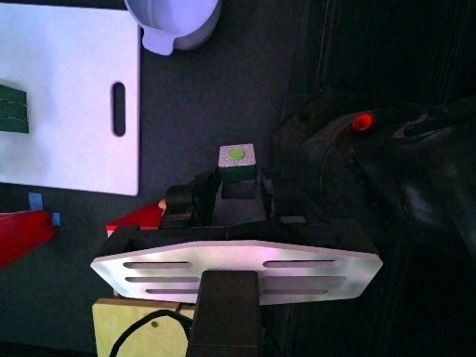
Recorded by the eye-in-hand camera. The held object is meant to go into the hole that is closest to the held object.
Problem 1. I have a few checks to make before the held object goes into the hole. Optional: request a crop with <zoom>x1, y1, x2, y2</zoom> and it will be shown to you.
<zoom>180, 140, 280, 240</zoom>
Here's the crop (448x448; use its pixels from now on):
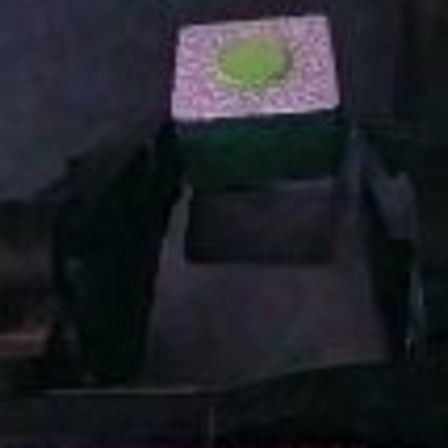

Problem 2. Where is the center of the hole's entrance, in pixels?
(262, 207)

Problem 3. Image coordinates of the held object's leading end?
(262, 132)

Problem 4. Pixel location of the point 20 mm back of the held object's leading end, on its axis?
(254, 67)

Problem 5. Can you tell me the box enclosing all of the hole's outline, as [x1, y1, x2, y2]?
[180, 158, 339, 266]

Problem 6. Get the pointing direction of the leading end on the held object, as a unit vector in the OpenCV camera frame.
[0.09, 0.73, 0.68]

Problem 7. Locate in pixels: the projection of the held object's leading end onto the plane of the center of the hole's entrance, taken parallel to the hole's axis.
(265, 216)

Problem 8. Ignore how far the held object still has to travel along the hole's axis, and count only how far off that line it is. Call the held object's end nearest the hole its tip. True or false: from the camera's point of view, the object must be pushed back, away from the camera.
True

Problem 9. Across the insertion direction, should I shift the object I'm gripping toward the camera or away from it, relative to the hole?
I should shift it away from the camera.

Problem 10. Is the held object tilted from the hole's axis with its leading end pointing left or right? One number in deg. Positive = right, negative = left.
3

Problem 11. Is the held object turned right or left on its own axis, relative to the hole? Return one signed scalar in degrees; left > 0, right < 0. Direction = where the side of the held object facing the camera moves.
-3

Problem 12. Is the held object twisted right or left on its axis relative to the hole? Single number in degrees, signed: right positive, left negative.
3
